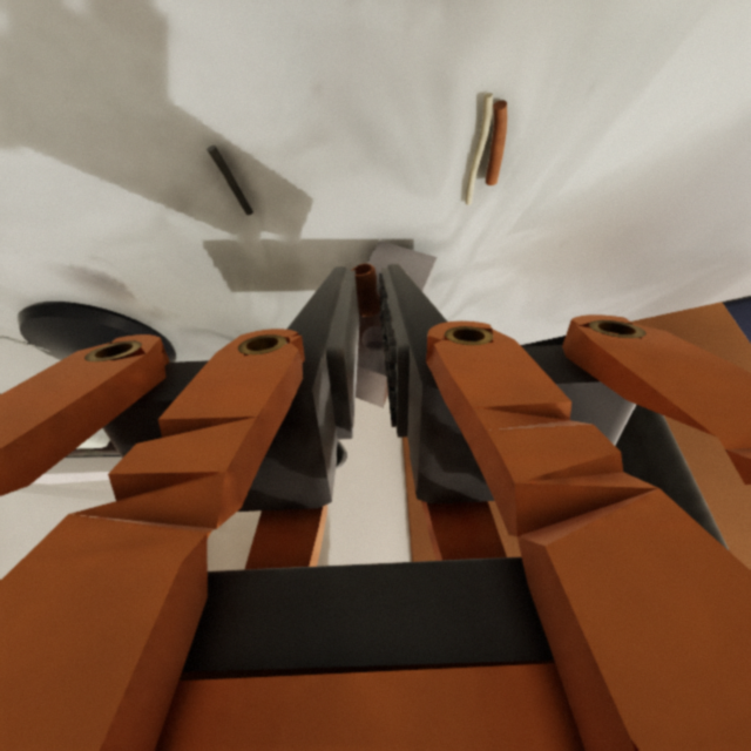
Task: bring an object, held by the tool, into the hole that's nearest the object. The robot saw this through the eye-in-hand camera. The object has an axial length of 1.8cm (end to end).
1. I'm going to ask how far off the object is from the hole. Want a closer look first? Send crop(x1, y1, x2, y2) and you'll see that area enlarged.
crop(290, 250, 430, 390)
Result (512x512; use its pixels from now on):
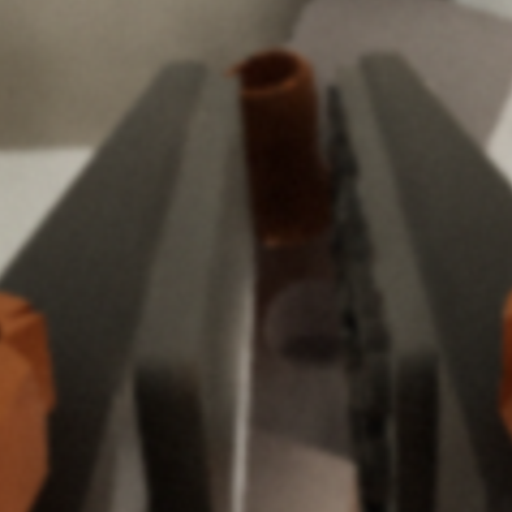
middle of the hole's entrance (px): (316, 320)
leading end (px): (296, 225)
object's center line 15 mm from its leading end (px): (271, 95)
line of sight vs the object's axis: 52°
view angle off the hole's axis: 34°
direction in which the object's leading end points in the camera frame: [0.14, 0.63, 0.76]
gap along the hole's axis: 4 mm
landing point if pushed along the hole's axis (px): (296, 247)
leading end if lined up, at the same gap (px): (317, 299)

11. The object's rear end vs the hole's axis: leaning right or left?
left

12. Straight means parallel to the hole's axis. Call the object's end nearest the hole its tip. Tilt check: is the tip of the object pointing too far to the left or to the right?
right

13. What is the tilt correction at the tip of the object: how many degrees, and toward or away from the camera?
13° away from the camera

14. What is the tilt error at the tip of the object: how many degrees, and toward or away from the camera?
13° toward the camera

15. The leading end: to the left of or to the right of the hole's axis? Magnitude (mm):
left, 2 mm

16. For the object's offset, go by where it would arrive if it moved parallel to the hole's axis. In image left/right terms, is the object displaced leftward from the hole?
Yes

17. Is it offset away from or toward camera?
Away
